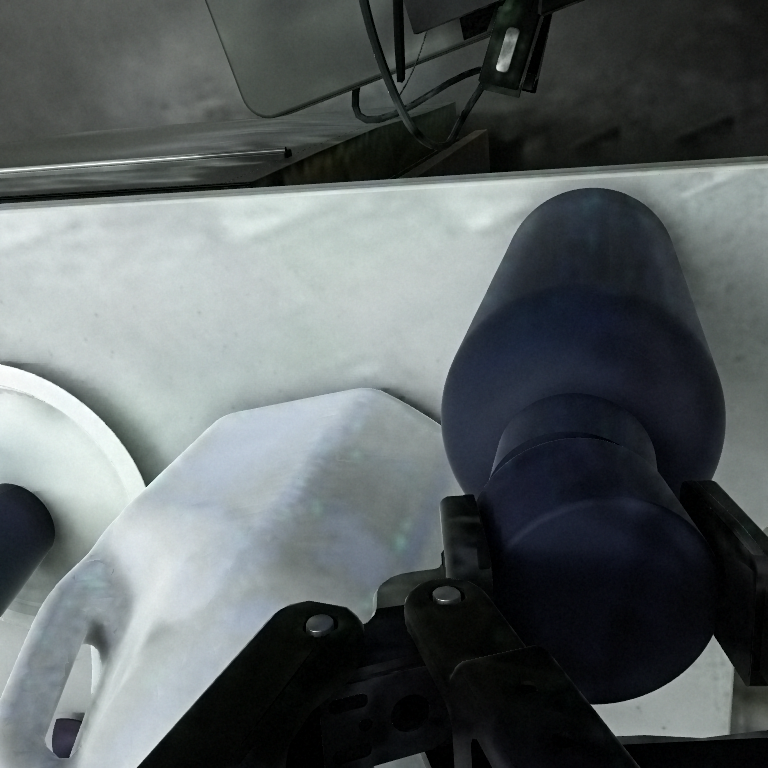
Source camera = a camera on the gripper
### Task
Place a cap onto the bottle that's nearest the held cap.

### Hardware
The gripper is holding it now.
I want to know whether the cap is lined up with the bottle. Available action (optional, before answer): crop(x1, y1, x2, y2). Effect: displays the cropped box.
crop(408, 340, 768, 700)
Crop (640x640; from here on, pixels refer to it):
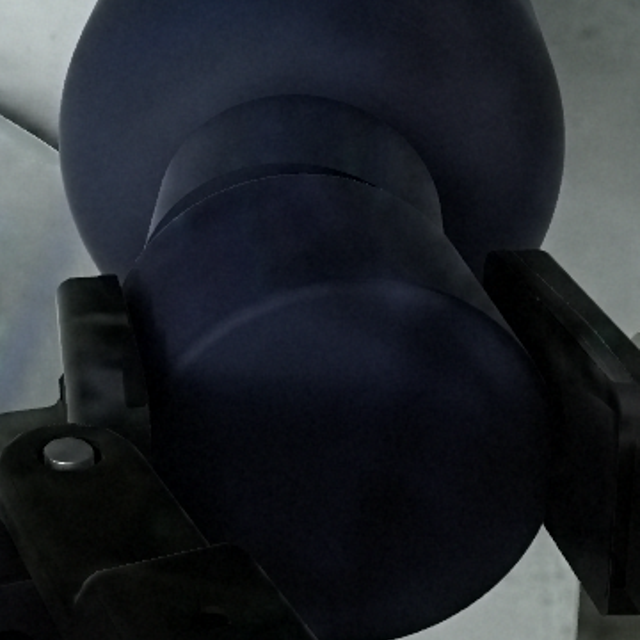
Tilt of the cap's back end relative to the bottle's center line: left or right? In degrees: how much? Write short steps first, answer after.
Leading end at (290, 340)
20 mm back along its center line: (328, 435)
If it were straight, that would be at (283, 440)
The difference has a component of 44.7 px right
At about 10.02 px/mm, that's 44.7 / 10.02 = 4.5 mm
Its back end leans asin(4.5 / 20) = 13° that way, so its leading end points left
So: Right, 13°
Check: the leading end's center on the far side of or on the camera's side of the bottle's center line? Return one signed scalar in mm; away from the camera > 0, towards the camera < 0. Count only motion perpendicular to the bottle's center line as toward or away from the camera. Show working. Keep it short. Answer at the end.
Leading end at (290, 340), bottle at (290, 303)
Gap along the axis ≈ 5.5 mm
Pushed straight on, it lands at (292, 316)
Its miss has a component of 12.9 px away from the camera
Scale that way ≈ 7.41 px/mm
Offset = 12.9 / 7.41 = 1.7 mm
So: 1.7
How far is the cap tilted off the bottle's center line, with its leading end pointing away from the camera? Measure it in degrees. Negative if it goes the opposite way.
3
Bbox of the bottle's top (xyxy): [137, 163, 450, 433]
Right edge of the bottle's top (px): (453, 319)
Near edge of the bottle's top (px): (300, 161)
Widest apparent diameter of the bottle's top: 317 px
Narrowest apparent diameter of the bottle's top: 269 px
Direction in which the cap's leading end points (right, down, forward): [0.01, -0.32, 0.95]
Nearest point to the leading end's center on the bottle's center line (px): (288, 326)
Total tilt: 13°
